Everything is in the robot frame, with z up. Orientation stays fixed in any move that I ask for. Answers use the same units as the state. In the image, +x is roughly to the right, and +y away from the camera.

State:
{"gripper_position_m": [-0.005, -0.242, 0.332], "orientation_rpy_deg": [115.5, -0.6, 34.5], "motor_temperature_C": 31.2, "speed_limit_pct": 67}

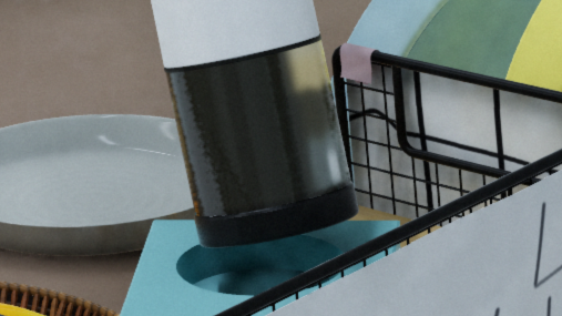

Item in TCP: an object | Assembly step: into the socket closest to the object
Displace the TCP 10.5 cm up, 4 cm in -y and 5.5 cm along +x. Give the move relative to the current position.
[0.055, -0.040, 0.105]
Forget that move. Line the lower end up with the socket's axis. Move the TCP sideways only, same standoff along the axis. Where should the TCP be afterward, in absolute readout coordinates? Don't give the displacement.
[-0.012, -0.247, 0.332]
